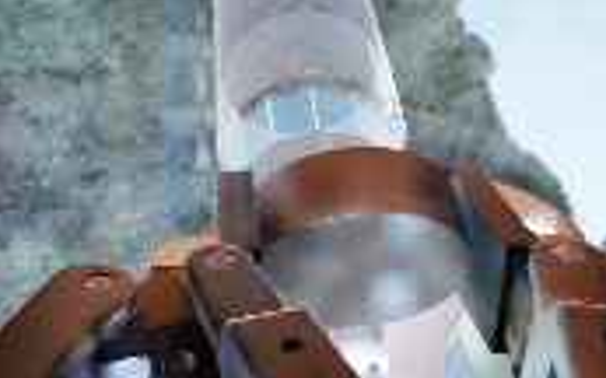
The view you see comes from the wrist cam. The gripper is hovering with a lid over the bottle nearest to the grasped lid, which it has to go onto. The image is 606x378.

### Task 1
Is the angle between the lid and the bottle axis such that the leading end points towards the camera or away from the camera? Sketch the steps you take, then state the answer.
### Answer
Leading end at [349, 211]
10 mm back along its center line: [355, 253]
If it were straight, that would be at [356, 250]
The difference has a component of 3.7 px away from the camera
At about 3.22 px/mm, that's 3.7 / 3.22 = 1.1 mm
Its tail end leans asin(1.1 / 10) = 6° that way, so its leading end points towards the camera
Answer: towards
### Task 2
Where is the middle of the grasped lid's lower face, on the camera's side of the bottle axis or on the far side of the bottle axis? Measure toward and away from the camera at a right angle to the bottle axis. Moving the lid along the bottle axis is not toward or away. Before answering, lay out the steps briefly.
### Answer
Leading end at [349, 211], bottle at [316, 189]
Gap along the axis ≈ 9.2 mm
Pushed straight on, it lands at [343, 179]
Its miss has a component of 6.3 px towards the camera
Scale that way ≈ 3.23 px/mm
Offset = 6.3 / 3.23 = 2.0 mm
Answer: camera's side
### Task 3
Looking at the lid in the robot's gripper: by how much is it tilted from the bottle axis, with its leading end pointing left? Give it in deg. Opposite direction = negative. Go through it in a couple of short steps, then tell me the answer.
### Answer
Leading end at [349, 211]
10 mm back along its center line: [355, 253]
If it were straight, that would be at [356, 250]
The difference has a component of 1.1 px left
At about 5.22 px/mm, that's 1.1 / 5.22 = 0.2 mm
Its tail end leans asin(0.2 / 10) = 1° that way, so its leading end points right
Answer: -1
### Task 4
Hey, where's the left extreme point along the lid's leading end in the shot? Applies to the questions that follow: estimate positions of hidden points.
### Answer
[244, 225]
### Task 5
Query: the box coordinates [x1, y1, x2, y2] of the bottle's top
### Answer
[231, 125, 403, 244]
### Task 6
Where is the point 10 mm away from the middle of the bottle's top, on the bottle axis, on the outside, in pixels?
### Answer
[322, 225]
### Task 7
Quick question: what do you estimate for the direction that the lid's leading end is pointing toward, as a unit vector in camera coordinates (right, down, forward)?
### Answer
[-0.02, -0.78, 0.63]
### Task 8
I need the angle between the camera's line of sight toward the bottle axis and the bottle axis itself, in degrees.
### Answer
47°
